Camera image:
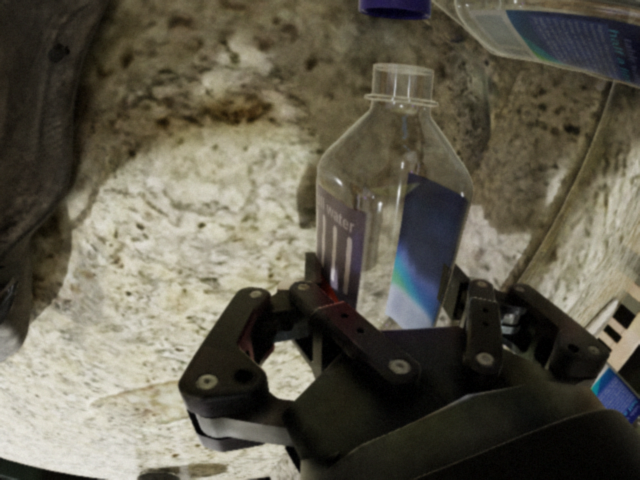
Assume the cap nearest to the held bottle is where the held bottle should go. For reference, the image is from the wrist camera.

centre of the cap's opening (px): (394,13)
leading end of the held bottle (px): (403,67)
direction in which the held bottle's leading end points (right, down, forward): [0.03, -0.89, -0.46]
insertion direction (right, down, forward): [0.01, -0.84, -0.54]
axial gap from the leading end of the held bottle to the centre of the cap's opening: 25 mm
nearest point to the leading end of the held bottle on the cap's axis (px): (392,66)
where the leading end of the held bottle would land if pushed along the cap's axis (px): (406,11)
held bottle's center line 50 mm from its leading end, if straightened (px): (393,176)
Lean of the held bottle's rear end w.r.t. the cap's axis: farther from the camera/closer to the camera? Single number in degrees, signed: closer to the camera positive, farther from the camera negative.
6
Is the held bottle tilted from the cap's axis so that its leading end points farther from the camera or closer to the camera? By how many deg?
farther, 6°
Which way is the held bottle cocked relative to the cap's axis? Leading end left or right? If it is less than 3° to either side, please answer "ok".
ok
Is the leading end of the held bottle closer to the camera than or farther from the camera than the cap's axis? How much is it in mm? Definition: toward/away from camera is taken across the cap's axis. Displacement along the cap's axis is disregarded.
Hard to tell from this view: somewhere between 12 mm closer and 0 mm. I'd look again from closer, or from another side.
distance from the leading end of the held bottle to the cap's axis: 9 mm
